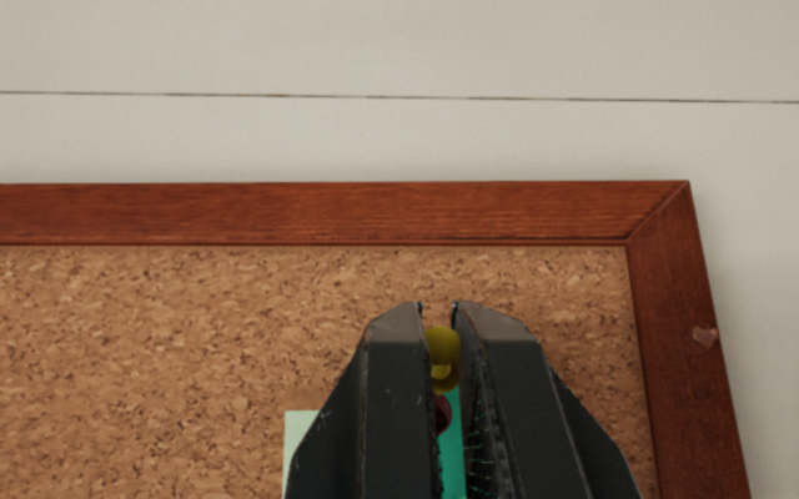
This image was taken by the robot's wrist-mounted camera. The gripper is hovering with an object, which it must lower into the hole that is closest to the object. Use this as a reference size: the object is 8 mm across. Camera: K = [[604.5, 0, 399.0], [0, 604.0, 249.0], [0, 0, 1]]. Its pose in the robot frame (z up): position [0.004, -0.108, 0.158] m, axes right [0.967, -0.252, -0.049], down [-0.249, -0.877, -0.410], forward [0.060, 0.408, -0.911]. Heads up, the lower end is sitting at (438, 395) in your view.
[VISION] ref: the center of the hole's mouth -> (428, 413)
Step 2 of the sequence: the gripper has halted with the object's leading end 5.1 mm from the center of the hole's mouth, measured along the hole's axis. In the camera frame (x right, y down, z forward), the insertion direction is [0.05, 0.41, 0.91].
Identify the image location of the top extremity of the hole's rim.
(427, 391)
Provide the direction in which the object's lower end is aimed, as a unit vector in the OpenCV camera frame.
[0.04, 0.56, 0.83]
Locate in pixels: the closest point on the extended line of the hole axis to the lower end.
(428, 408)
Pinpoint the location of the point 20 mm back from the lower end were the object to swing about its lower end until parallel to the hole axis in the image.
(439, 372)
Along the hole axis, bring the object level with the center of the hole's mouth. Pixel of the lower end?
(438, 400)
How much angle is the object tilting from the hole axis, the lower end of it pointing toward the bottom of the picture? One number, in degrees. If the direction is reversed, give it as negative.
+10
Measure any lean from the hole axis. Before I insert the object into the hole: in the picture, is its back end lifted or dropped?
Lifted
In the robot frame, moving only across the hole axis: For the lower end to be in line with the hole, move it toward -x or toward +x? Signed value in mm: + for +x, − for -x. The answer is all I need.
-3
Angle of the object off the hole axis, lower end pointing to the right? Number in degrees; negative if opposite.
-1
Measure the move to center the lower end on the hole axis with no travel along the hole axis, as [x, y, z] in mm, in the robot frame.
[-2.6, -1.9, 0.0]
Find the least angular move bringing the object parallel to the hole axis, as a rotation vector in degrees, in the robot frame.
[9, -3, 0]
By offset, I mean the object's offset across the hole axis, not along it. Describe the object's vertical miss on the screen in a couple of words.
Too far up
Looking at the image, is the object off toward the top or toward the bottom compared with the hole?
It's off toward the top of the image.
